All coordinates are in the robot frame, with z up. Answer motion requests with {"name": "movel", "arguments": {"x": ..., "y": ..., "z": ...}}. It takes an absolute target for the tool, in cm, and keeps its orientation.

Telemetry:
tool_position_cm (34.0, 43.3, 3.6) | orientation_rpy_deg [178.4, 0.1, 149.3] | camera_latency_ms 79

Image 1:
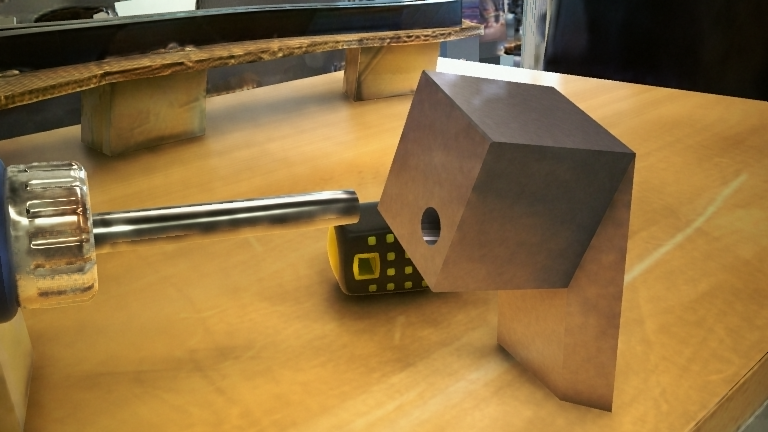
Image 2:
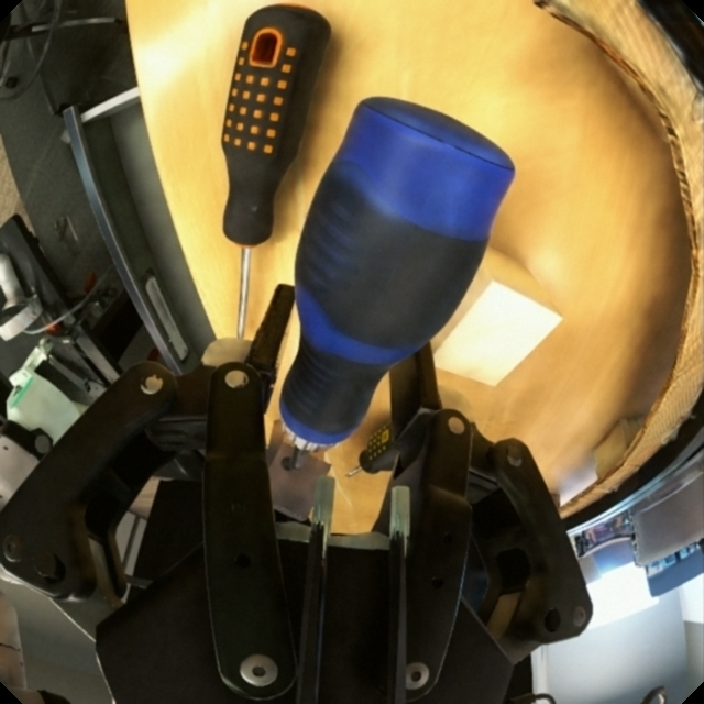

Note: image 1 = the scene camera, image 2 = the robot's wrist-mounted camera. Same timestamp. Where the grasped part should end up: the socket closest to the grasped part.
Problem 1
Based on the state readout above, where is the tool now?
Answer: (34.0, 43.3, 3.6)
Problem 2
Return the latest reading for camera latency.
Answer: 79 ms
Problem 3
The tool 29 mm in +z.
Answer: {"name": "movel", "arguments": {"x": 34.0, "y": 43.3, "z": 6.5}}
